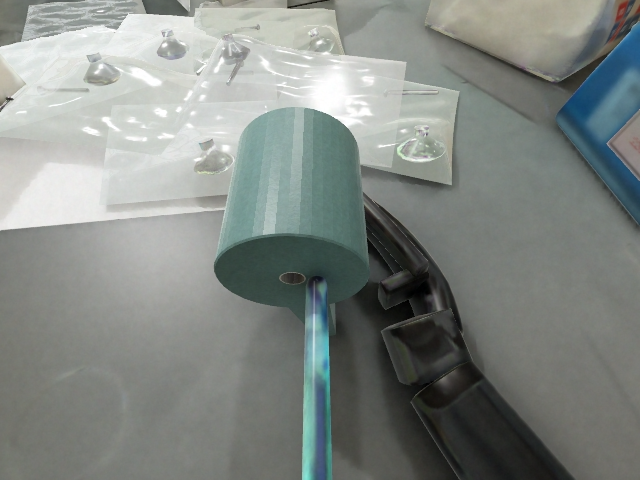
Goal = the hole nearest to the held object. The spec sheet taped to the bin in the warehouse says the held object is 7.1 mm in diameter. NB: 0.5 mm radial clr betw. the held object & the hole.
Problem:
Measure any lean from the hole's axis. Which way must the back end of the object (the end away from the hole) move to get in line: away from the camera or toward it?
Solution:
Away from the camera

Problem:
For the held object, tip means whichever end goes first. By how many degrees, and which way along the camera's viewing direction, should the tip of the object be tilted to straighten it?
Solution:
5° toward the camera

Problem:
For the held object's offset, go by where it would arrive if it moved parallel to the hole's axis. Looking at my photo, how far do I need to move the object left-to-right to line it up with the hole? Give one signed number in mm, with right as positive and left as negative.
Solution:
-8.2 mm

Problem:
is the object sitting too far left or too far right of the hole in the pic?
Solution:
too far right
